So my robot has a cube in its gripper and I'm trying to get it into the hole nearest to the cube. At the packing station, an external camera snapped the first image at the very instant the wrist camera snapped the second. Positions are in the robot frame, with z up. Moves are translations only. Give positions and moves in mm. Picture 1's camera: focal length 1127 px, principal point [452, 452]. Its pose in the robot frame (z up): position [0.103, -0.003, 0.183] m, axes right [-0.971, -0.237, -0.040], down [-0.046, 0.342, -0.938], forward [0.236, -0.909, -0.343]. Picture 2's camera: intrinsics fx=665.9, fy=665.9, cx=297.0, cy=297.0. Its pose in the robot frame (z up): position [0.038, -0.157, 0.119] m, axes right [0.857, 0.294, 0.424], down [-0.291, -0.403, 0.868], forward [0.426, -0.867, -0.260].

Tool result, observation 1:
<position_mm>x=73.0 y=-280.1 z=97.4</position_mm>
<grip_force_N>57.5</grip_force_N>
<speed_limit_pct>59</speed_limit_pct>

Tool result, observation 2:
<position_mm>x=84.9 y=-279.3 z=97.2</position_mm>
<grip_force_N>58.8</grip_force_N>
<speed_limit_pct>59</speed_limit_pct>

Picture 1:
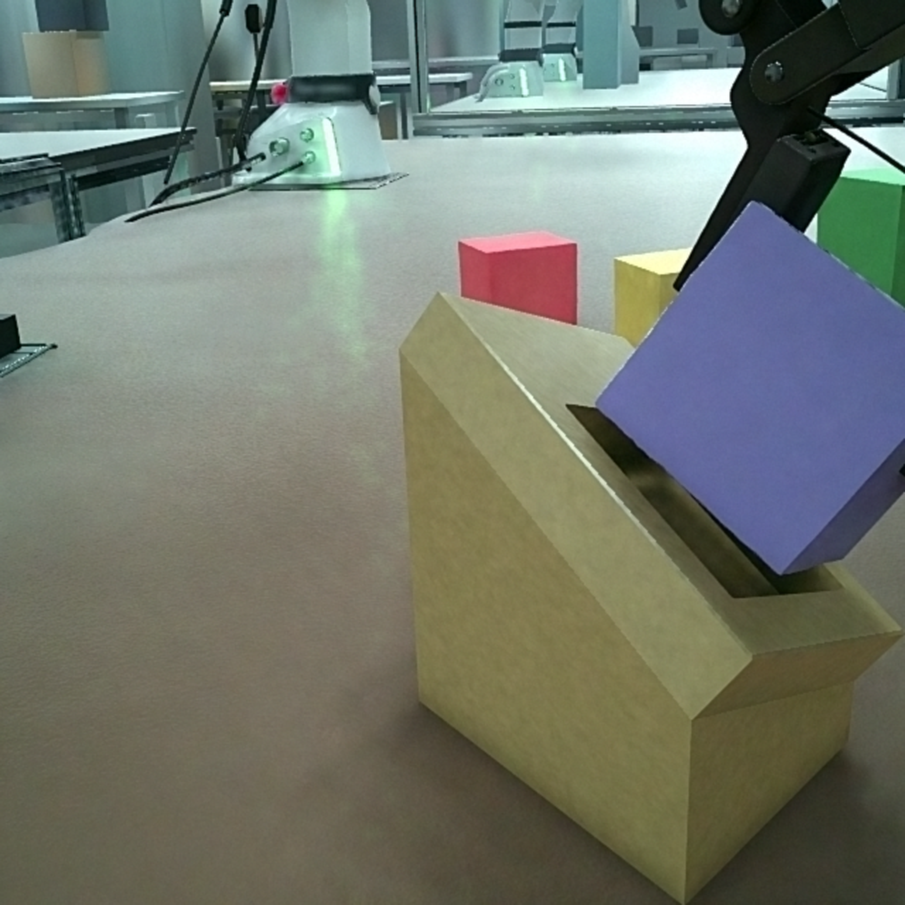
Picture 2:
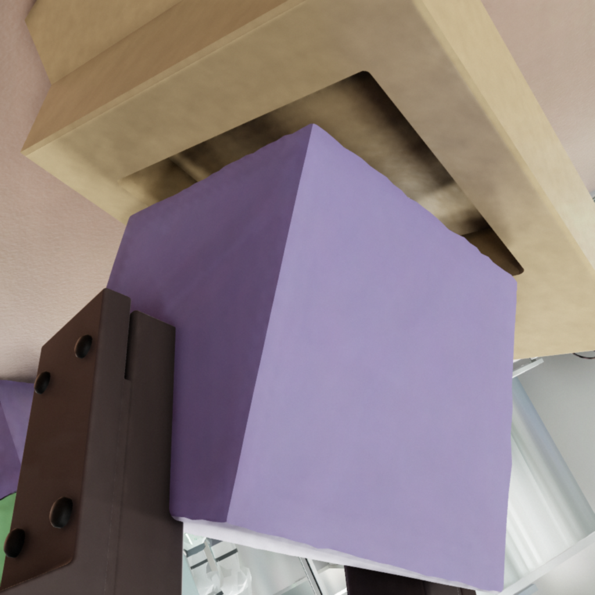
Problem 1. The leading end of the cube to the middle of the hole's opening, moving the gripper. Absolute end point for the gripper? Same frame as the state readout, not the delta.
x=88.0 y=-279.7 z=93.5

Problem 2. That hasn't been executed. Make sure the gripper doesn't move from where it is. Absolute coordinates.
x=84.9 y=-279.3 z=97.2
